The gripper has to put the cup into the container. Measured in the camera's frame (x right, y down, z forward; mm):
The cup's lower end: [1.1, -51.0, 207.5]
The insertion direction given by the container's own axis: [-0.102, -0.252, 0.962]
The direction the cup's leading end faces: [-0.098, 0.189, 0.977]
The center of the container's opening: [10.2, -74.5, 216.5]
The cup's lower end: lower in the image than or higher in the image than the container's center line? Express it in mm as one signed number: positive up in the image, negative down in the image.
-20.5
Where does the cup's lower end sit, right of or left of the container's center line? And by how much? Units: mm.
Left, 10.6 mm
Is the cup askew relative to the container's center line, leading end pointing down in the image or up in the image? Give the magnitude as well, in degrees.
Down, 25°
